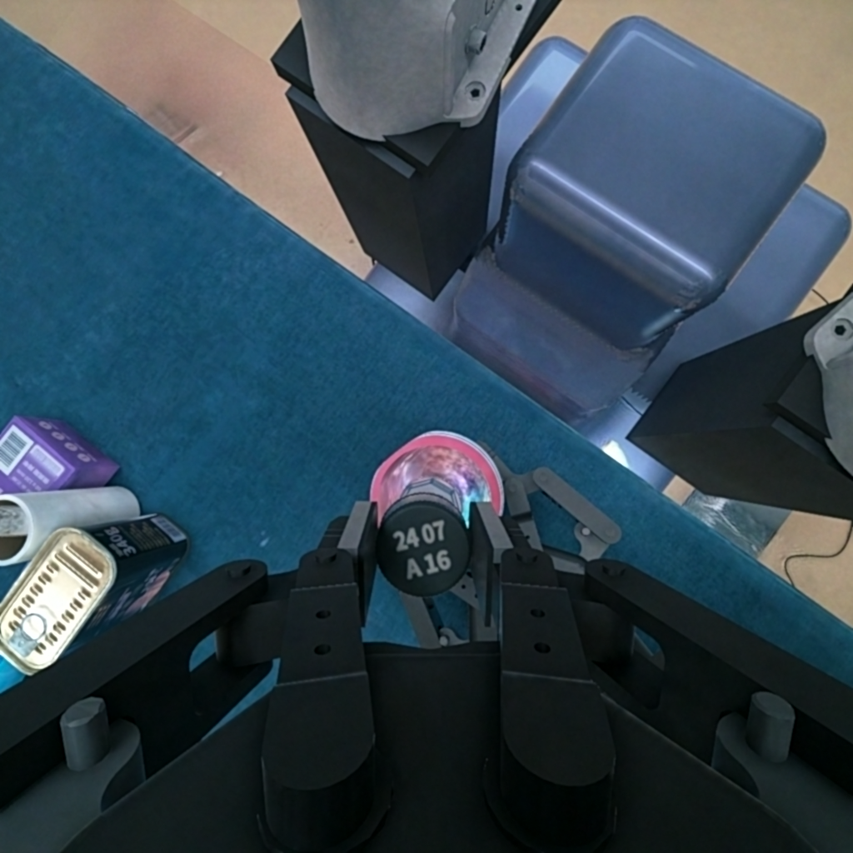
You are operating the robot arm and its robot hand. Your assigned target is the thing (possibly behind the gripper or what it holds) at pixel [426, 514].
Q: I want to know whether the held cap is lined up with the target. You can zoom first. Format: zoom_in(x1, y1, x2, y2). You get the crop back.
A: zoom_in(340, 430, 510, 600)
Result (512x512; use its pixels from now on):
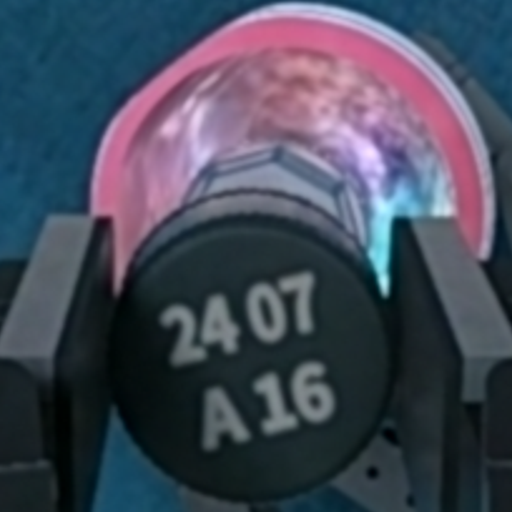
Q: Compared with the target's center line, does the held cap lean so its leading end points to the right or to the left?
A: Left
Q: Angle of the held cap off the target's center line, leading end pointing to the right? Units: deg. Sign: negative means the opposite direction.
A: -6
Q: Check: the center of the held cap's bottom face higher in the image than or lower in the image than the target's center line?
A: Lower
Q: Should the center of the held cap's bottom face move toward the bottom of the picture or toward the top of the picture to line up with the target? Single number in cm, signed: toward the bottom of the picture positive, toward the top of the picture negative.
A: -0.55
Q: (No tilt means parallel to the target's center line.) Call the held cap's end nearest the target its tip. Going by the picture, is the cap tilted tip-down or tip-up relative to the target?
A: tip-up
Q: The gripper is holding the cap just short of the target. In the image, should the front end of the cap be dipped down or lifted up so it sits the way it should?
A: down
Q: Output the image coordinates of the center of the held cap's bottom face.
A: (250, 320)
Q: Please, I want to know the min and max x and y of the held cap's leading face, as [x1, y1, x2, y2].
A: [114, 184, 385, 456]
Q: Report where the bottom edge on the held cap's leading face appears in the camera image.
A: (250, 456)
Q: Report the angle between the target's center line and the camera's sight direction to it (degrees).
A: 9
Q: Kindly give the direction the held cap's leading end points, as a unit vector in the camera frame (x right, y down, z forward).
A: [-0.02, 0.01, 1.00]
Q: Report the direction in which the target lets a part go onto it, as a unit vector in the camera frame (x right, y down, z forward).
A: [0.08, 0.06, 1.00]
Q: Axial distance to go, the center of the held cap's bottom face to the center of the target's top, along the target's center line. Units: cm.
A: Hard to tell from nearly end-on: probably 0.20 to 2.10 cm. A side view would help.
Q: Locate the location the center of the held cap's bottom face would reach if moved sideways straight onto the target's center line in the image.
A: (250, 272)
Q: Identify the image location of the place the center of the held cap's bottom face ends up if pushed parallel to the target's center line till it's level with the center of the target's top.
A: (261, 298)
